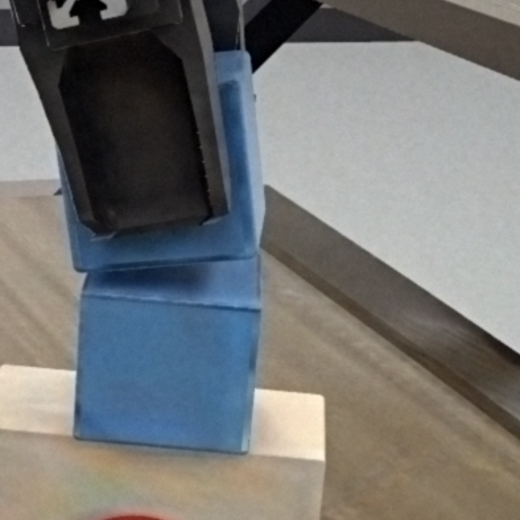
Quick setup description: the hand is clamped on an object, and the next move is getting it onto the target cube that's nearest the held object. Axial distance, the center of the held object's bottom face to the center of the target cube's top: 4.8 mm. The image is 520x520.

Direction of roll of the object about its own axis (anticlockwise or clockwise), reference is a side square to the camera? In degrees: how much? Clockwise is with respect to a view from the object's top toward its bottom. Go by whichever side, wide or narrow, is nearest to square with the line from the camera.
clockwise, 8°
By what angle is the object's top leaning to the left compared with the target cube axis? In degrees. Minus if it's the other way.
11
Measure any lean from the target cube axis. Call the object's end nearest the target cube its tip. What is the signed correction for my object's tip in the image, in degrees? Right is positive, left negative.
-11°
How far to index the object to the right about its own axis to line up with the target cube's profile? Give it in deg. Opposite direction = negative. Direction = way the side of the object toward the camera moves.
3
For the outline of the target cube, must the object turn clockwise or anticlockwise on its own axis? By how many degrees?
anticlockwise, 3°
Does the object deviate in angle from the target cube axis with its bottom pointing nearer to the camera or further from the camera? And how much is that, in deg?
nearer, 1°
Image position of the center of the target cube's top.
(175, 271)
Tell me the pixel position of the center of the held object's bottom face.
(172, 242)
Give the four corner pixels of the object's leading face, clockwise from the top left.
(96, 226), (267, 211), (258, 261), (70, 276)
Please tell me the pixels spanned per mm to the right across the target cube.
5.9
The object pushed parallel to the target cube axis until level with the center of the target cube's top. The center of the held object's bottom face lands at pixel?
(170, 269)
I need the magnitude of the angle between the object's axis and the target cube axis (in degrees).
11°
